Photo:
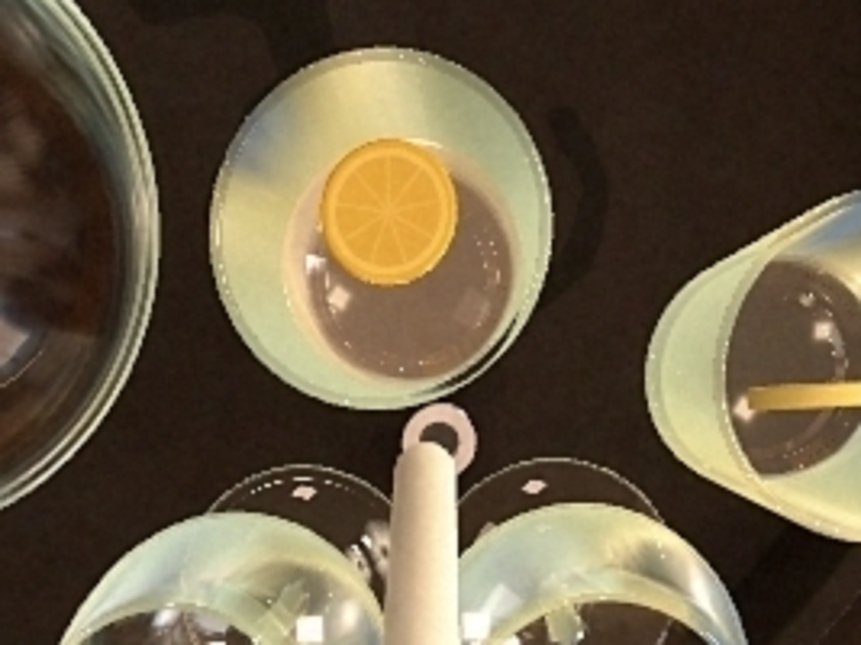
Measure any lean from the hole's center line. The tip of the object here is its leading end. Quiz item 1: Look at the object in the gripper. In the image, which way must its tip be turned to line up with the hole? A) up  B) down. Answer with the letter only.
B
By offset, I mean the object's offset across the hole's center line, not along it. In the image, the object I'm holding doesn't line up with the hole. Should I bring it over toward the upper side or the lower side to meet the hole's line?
lower
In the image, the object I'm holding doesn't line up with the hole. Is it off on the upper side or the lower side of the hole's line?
upper
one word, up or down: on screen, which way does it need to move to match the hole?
down
